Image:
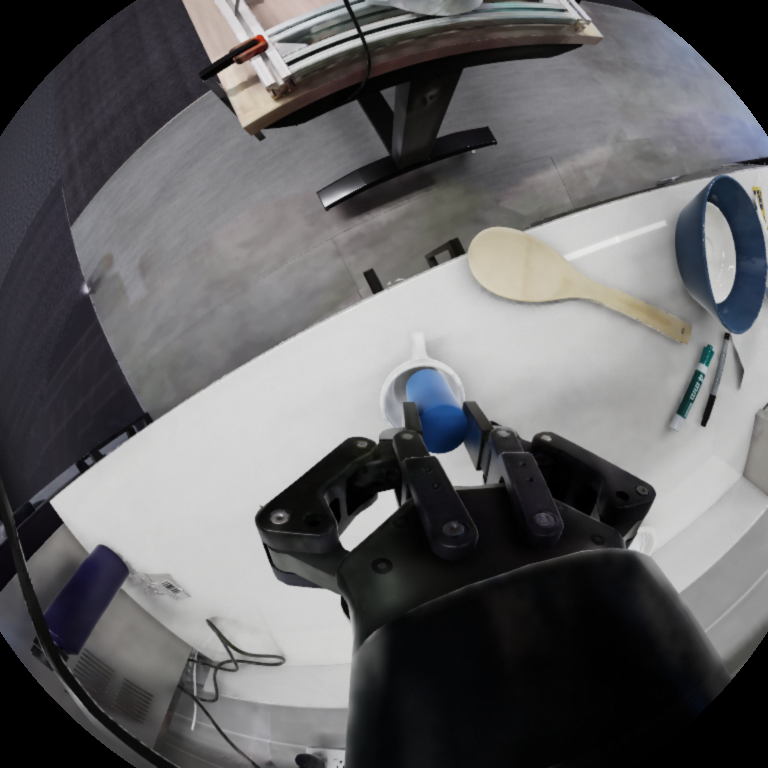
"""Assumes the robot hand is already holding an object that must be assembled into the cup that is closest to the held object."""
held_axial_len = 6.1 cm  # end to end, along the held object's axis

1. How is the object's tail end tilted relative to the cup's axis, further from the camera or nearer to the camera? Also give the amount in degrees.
1° further
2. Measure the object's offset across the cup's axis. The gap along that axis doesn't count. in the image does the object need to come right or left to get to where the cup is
left
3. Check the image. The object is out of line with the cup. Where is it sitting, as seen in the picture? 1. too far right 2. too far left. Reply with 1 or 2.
1
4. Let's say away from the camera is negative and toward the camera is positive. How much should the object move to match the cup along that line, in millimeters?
-12.4 mm
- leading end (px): (426, 389)
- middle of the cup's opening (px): (423, 404)
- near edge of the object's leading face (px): (420, 370)
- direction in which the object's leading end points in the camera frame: [-0.01, -0.34, 0.94]
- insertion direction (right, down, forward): [0.01, -0.32, 0.95]
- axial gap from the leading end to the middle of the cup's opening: 5.3 mm
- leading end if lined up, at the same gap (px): (424, 406)
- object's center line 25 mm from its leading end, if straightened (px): (431, 402)
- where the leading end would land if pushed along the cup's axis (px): (425, 386)
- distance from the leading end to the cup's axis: 13.5 mm
